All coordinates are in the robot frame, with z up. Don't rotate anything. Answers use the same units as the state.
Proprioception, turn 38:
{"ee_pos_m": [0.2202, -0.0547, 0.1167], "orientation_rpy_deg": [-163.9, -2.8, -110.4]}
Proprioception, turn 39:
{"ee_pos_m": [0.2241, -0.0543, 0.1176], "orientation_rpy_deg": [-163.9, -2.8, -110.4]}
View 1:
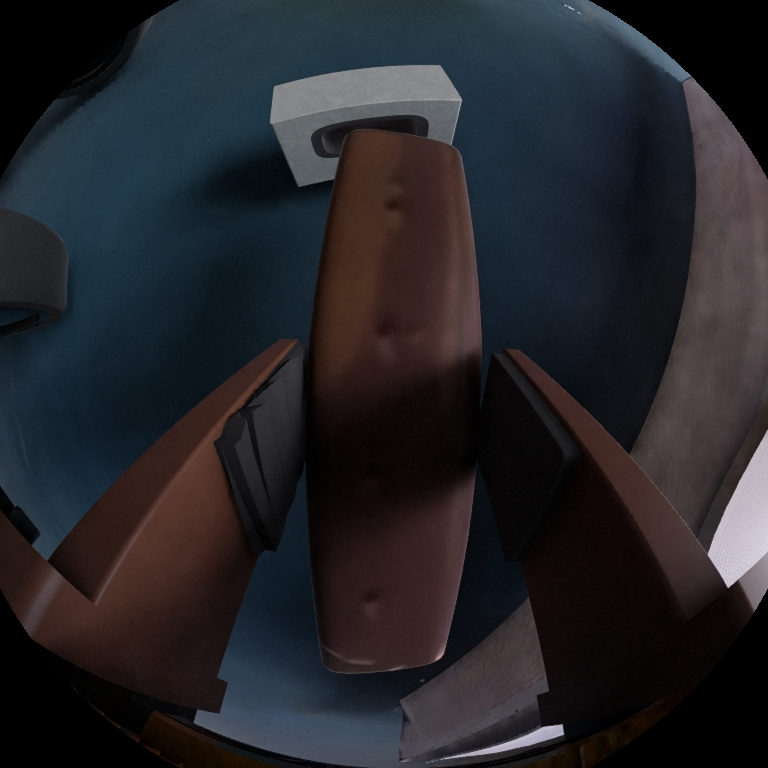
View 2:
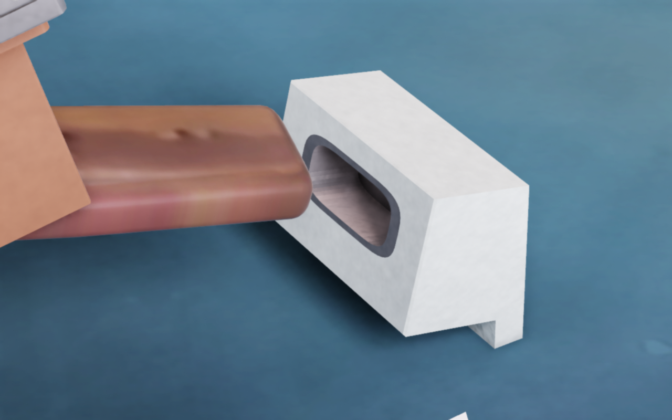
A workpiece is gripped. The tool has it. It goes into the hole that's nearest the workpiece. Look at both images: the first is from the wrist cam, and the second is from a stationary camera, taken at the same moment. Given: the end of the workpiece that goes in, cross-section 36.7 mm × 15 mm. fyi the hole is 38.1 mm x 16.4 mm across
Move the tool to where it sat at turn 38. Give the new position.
[0.2202, -0.0547, 0.1167]
